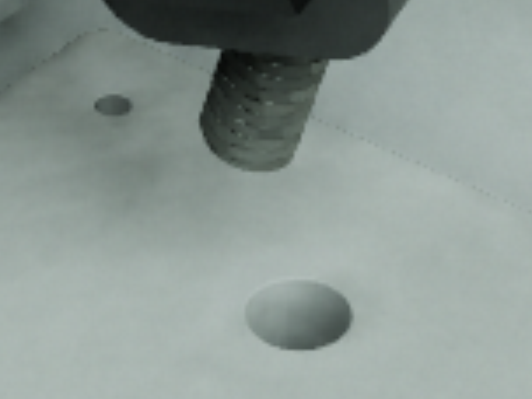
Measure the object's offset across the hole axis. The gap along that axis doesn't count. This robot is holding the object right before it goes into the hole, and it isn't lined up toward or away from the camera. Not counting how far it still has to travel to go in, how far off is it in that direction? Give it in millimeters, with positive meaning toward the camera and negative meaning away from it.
-1.4 mm
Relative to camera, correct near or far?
Near
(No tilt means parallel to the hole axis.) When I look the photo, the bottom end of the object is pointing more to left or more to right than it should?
left
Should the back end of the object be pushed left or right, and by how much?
Left, 12.9°
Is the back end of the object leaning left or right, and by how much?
Right, 12.9°
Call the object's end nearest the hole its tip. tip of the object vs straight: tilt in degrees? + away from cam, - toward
+6.4°
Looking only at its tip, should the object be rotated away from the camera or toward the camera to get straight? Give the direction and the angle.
Toward the camera, 6.4°
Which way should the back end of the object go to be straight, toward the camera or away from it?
Away from the camera, by 6.4°.
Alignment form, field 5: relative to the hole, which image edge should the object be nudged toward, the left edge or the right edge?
Right edge
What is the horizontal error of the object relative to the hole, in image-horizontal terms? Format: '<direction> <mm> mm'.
left 4.6 mm
